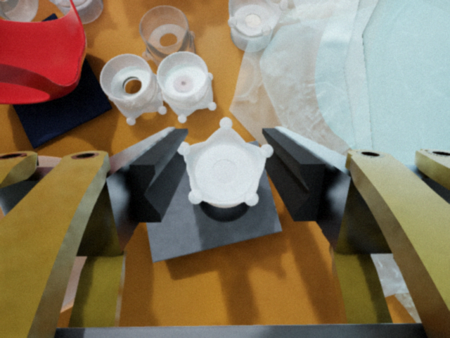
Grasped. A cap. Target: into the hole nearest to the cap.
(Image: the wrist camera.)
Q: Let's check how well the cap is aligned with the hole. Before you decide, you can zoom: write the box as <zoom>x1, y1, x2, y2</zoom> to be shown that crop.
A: <zoom>180, 120, 310, 250</zoom>
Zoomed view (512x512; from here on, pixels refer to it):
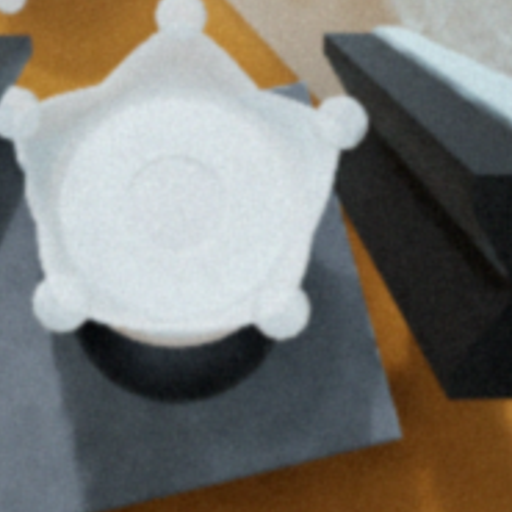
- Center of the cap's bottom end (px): x=175, y=231
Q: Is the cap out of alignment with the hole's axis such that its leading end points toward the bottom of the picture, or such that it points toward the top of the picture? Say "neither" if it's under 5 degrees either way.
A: Down
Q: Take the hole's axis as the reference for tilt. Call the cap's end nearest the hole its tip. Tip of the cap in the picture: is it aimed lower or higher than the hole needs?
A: lower
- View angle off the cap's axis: 18.0 degrees
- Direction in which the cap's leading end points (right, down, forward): [0.00, 0.35, 0.94]
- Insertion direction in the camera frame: [0.00, 0.17, 0.98]
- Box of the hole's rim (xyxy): [67, 184, 285, 403]
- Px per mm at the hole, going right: 5.5
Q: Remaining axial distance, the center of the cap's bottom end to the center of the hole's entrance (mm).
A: Can't tell exactly from nearly end-on: probably 5 to 21 mm. A side view would settle it.
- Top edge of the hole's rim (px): x=176, y=184
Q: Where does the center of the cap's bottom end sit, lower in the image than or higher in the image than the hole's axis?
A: Higher
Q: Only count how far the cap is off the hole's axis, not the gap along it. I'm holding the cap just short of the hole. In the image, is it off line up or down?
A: up
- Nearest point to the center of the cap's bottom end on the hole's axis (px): x=176, y=286
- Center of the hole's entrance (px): x=176, y=291
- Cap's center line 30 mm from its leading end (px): x=176, y=162
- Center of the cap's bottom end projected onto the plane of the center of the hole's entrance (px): x=176, y=241
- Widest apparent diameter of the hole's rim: 219 px
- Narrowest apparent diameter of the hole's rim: 217 px
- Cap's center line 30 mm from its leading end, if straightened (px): x=175, y=202
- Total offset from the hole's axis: 9.1 mm
